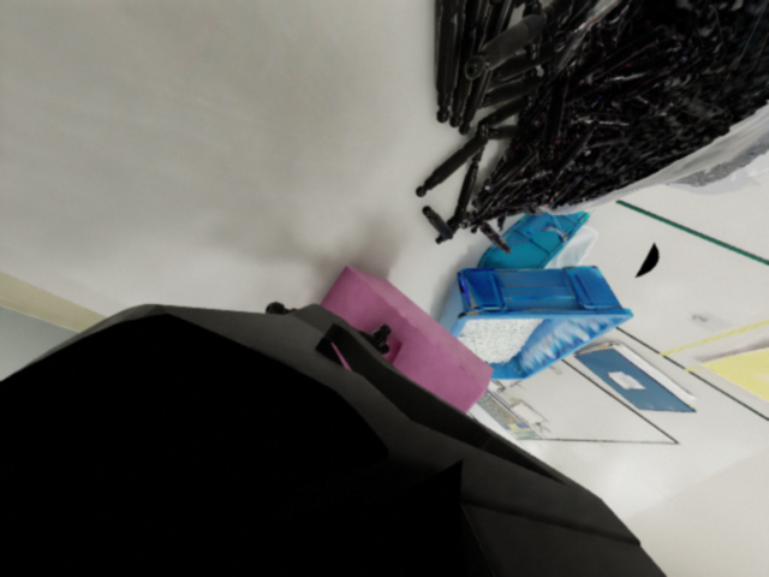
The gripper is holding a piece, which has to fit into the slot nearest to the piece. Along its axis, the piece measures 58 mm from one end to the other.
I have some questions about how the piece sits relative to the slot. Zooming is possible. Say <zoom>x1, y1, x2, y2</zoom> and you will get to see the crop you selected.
<zoom>230, 250, 470, 490</zoom>
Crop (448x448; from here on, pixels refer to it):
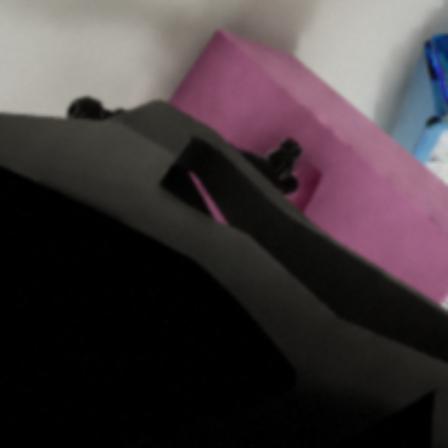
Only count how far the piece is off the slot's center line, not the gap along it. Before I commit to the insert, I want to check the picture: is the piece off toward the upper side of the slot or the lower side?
It's off toward the upper side in the picture.
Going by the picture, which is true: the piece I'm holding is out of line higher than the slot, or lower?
higher
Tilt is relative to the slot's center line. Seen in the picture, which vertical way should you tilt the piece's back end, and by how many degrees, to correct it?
Down, 19.5°
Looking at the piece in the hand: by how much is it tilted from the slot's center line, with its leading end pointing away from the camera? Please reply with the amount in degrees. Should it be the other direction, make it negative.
-9.2
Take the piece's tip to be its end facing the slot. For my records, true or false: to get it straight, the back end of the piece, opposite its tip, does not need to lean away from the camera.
True
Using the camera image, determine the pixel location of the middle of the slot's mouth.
(290, 200)
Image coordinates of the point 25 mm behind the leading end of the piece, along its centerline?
(218, 160)
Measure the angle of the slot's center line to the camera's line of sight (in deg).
27.3
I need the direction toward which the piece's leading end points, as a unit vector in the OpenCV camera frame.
[0.62, 0.38, 0.68]
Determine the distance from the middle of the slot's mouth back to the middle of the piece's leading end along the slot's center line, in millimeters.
2
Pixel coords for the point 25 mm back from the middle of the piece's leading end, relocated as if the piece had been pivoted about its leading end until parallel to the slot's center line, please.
(236, 196)
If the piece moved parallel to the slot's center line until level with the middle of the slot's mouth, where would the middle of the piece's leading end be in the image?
(294, 184)
